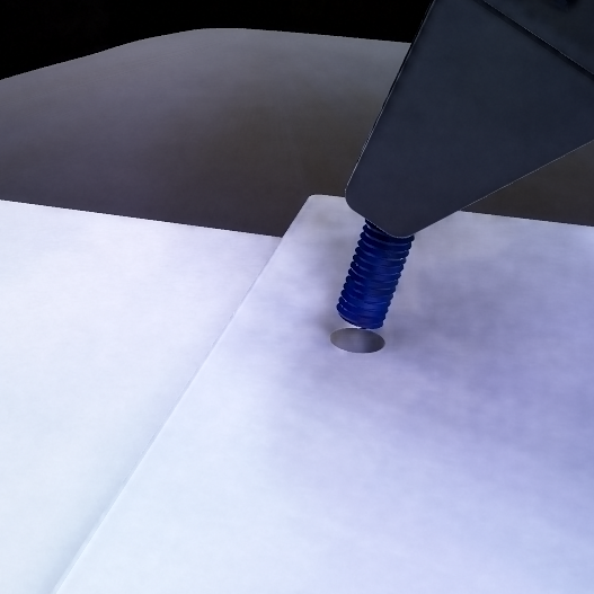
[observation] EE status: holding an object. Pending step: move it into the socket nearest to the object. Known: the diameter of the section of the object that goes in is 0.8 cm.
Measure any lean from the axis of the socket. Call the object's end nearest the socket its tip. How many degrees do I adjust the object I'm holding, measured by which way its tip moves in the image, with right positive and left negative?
11°
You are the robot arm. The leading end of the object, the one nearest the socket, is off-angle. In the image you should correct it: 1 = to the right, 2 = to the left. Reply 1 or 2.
1
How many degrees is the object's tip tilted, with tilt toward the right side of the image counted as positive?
-11°
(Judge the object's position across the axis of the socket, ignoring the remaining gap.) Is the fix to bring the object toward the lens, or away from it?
Away from the lens, 3 mm.
